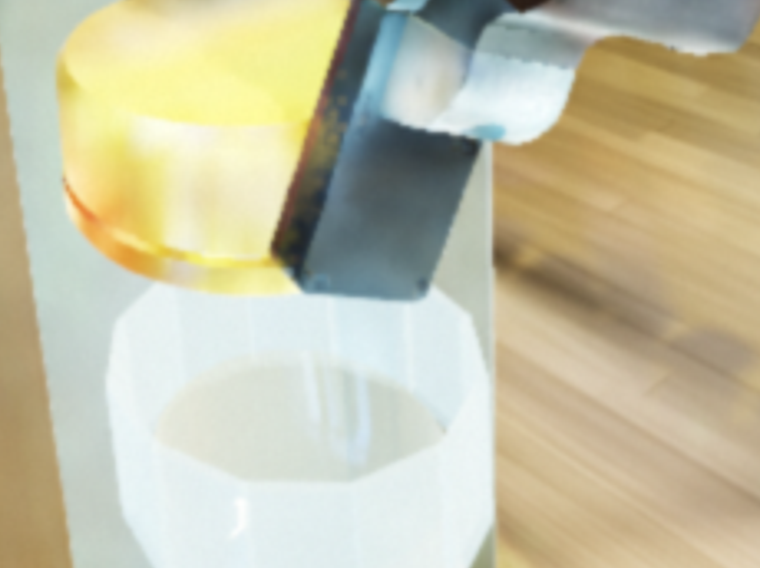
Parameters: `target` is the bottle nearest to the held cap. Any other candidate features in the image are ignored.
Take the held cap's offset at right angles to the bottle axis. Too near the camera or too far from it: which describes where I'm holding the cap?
Too far from it.
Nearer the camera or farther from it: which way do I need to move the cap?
Nearer the camera.
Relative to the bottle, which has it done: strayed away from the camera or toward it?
away
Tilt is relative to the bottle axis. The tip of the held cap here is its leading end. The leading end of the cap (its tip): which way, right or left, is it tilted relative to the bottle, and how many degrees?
Left, 2°
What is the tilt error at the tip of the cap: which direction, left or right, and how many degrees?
Left, 2°
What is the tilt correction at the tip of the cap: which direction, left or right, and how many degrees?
Right, 2°
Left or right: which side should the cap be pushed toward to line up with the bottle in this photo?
right
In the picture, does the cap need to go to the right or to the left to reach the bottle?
It needs to go to the right.
